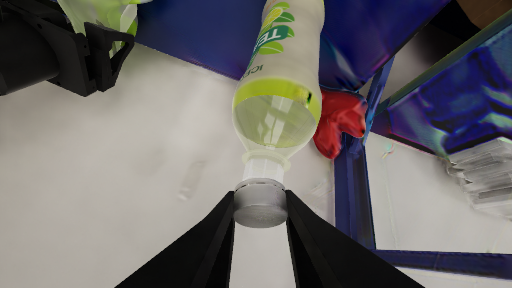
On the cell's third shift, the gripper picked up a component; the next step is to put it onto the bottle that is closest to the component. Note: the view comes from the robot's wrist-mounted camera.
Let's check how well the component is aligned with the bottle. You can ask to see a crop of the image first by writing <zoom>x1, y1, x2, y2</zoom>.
<zoom>190, 150, 290, 250</zoom>
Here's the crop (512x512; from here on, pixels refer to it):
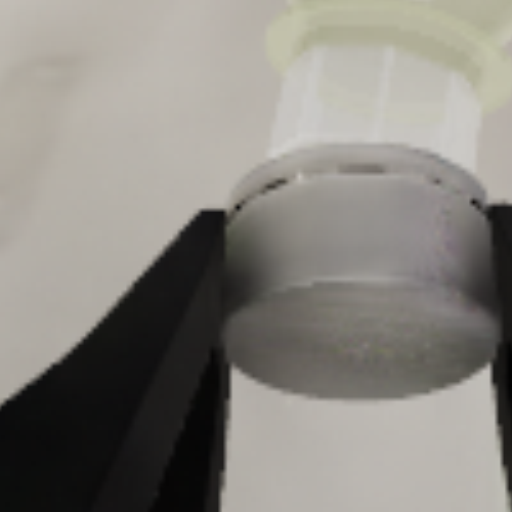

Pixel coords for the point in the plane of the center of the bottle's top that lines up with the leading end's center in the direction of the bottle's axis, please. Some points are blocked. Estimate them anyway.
(365, 173)

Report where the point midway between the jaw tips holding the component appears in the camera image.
(357, 248)

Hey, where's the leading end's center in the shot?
(358, 217)

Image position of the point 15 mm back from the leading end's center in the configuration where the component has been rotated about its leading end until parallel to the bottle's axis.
(335, 350)

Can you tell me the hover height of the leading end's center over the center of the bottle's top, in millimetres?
5.4 mm

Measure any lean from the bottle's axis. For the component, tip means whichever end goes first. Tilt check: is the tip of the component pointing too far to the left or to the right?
left

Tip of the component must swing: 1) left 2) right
2

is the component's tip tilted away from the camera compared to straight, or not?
yes

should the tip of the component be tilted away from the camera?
no

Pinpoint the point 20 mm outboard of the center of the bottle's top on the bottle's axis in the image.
(340, 347)

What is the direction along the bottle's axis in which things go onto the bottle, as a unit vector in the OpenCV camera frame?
[0.18, -0.85, 0.50]

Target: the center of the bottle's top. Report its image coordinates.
(369, 174)
